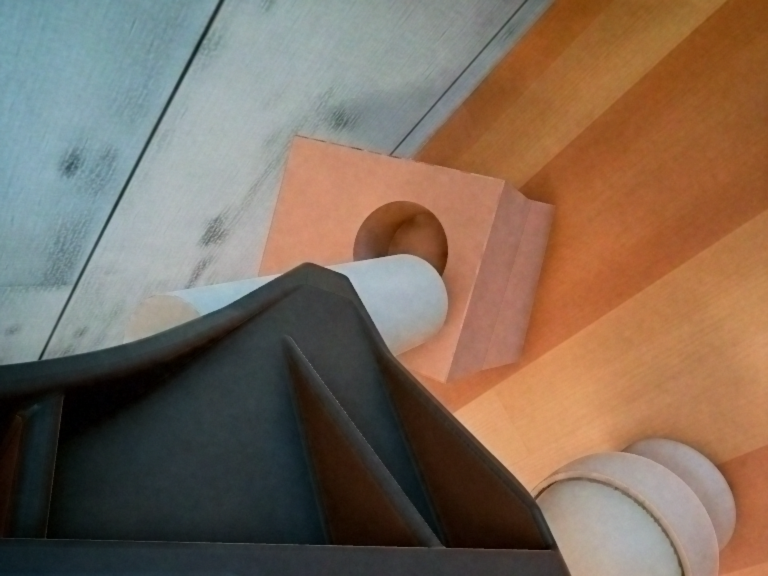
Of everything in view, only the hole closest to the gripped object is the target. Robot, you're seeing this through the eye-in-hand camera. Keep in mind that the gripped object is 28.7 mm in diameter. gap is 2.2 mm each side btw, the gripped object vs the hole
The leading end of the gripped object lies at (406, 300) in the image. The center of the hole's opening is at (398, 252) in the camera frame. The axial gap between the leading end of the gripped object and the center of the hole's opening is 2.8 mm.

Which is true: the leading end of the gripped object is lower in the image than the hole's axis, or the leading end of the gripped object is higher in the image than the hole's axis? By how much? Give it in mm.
14.7 mm lower

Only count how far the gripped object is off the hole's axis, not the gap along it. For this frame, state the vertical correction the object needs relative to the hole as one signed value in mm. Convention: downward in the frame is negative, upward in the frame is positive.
+14.7 mm

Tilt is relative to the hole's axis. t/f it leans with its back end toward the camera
false

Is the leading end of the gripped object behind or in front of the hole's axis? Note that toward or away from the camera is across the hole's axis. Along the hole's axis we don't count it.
In front

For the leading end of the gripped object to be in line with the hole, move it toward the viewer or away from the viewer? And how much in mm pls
5.6 mm away
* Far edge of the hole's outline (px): (353, 248)
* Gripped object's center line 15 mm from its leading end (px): (381, 307)
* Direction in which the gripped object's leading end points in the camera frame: [0.51, -0.13, 0.85]
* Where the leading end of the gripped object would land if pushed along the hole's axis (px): (409, 300)
